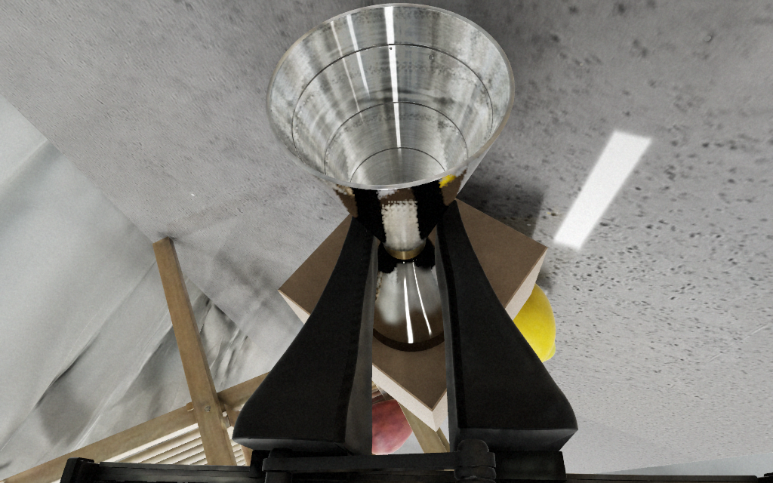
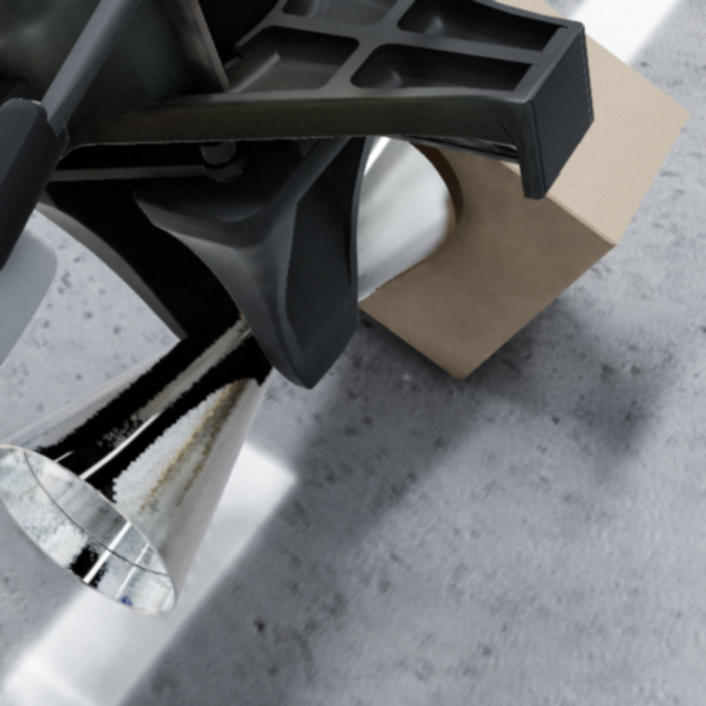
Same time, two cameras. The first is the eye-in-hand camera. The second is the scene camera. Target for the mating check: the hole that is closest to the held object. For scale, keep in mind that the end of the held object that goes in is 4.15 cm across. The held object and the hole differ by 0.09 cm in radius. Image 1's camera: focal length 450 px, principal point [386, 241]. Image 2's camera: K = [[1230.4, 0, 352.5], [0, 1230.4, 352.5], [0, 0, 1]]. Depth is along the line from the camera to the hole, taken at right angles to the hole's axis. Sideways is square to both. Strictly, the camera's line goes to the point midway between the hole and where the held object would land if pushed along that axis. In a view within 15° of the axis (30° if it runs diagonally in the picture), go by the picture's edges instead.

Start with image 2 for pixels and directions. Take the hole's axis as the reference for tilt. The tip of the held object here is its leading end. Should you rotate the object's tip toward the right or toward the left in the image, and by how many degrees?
Toward the left, 4°
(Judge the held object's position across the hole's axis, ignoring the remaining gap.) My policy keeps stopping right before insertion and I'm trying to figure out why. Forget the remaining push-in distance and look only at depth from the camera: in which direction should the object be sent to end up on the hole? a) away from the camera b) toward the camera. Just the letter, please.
b
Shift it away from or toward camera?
Toward
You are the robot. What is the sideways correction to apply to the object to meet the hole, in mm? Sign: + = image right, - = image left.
-1.7 mm
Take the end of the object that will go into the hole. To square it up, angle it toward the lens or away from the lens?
Toward the lens
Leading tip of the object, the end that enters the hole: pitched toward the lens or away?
Away
